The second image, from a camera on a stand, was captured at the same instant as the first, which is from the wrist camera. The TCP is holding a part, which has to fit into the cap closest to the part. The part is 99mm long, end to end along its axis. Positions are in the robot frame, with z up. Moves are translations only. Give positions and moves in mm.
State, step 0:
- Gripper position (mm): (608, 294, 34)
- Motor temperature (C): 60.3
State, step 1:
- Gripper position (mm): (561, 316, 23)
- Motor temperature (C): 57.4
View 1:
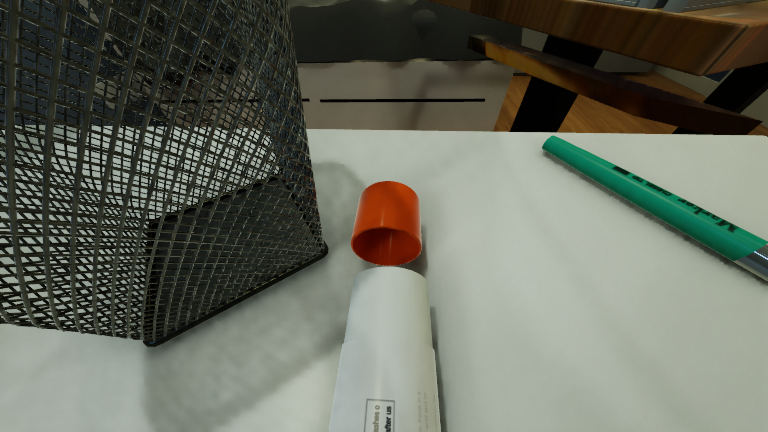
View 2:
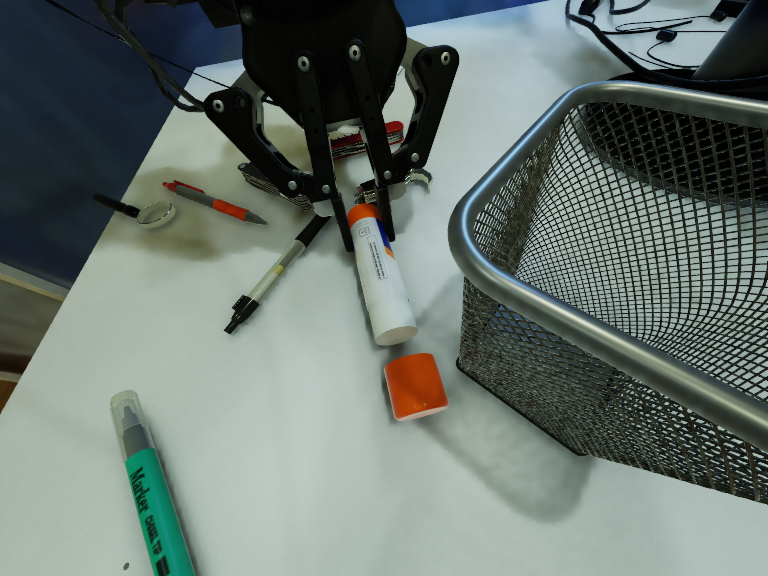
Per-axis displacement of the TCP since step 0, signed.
(-47, 22, -11)
